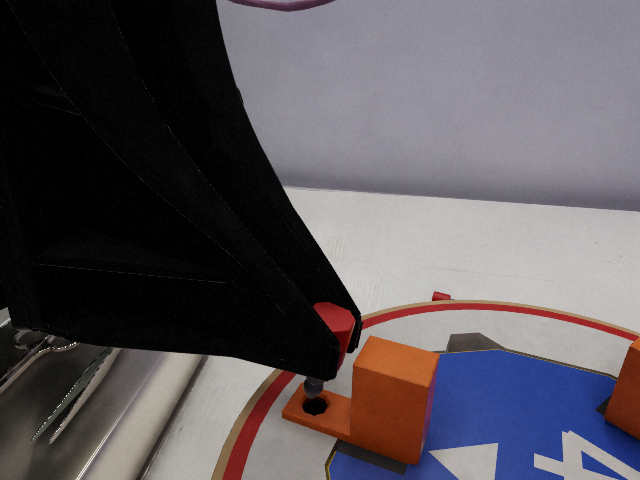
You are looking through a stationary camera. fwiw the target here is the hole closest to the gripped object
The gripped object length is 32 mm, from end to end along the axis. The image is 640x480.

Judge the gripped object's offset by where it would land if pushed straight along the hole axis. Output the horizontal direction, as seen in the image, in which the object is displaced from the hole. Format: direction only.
left

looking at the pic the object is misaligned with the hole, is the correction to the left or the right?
to the right

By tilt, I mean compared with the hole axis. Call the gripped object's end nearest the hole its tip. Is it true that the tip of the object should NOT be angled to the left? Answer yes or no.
yes

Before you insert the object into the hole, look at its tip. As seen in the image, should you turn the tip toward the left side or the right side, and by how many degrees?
The right side, 11 degrees

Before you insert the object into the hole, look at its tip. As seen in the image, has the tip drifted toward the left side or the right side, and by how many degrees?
The left side, 11 degrees

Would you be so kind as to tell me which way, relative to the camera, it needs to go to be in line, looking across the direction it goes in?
Away from the camera

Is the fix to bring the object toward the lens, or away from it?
Away from the lens, 2 mm.

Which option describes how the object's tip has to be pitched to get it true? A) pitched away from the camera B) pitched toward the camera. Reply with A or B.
B

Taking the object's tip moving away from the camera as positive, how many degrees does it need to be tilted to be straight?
-5°

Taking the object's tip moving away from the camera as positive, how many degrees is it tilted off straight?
5°
